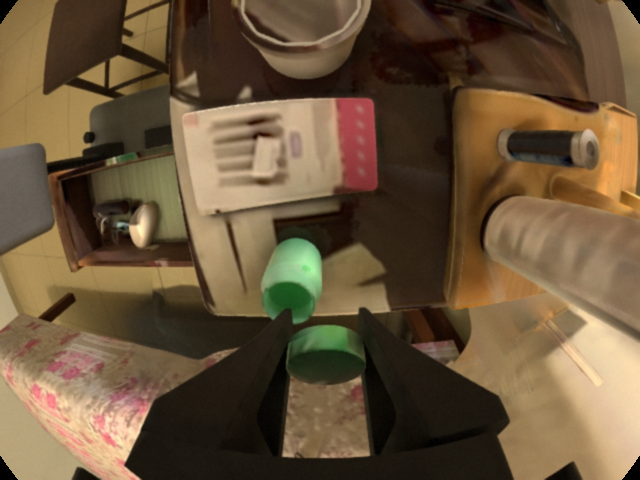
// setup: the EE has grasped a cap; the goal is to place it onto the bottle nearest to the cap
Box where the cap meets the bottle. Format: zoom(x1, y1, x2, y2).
zoom(230, 220, 440, 430)
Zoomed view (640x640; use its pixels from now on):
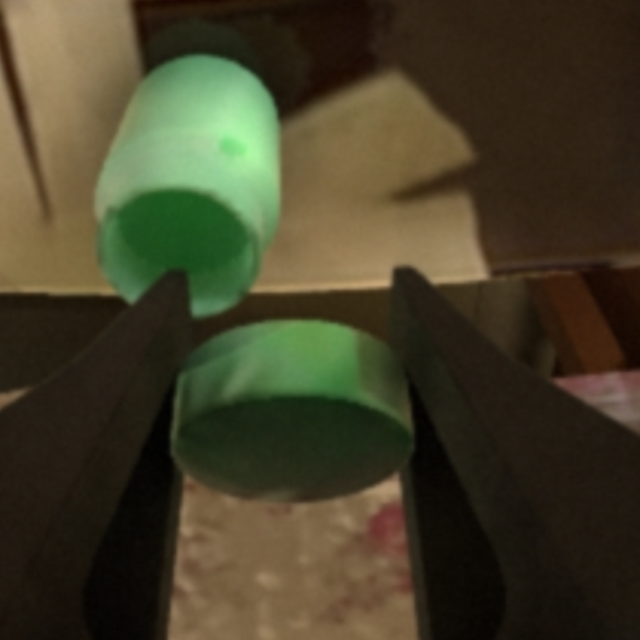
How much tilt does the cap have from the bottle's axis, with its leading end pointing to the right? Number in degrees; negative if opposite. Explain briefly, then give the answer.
Leading end at (291, 384)
10 mm back along its center line: (292, 451)
If it were straight, that would be at (292, 439)
The difference has a component of 1.9 px to the right
At about 8.28 px/mm, that's 1.9 / 8.28 = 0.2 mm
Its rear end leans asin(0.2 / 10) = 1° that way, so its leading end points to the left
Final answer: -1
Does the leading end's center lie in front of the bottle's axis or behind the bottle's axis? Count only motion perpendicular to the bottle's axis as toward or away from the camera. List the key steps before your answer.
Leading end at (291, 384), bottle at (177, 256)
Gap along the axis ≈ 20.3 mm
Pushed straight on, it lands at (289, 292)
Its miss has a component of 27.9 px away from the viewer
Scale that way ≈ 5.45 px/mm
Offset = 27.9 / 5.45 = 5.1 mm
Final answer: Behind
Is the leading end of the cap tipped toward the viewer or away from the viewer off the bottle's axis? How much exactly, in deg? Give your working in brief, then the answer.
If it were straight, the cap would be seen about 43° from end-on
It's seen about 58° from end-on
Its rear end leans 58 - 43 = 15° away from the viewer, so its leading end points toward the viewer
Final answer: Toward, 15 deg
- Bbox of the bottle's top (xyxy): [93, 182, 262, 321]
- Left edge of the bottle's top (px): (93, 247)
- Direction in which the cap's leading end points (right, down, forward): [0.00, -0.57, 0.82]
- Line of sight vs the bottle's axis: 35 deg
